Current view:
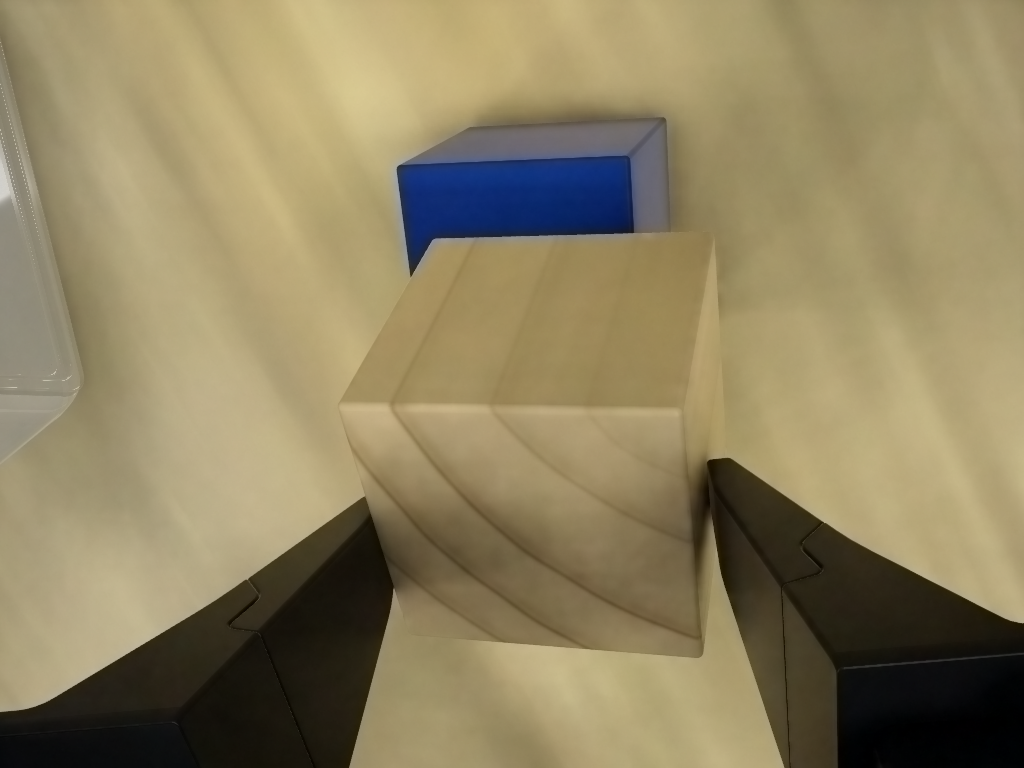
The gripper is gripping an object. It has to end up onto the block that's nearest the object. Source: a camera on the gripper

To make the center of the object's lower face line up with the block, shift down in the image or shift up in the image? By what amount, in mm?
up, 3.7 mm
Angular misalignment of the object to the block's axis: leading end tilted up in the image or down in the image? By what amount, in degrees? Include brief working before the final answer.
Leading end at (585, 351)
50 mm back along its center line: (527, 535)
If it were straight, that would be at (513, 467)
The difference has a component of 71.2 px down in the image
At about 5.74 px/mm, that's 71.2 / 5.74 = 12.4 mm
Its tail end leans asin(12.4 / 50) = 14° that way, so its leading end points up in the image
Answer: up, 14°
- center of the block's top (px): (519, 279)
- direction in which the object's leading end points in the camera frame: [0.23, -0.60, 0.77]
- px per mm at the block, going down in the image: 4.4
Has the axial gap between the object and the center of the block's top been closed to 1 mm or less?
no
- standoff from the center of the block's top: 28.9 mm
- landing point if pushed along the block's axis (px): (614, 304)
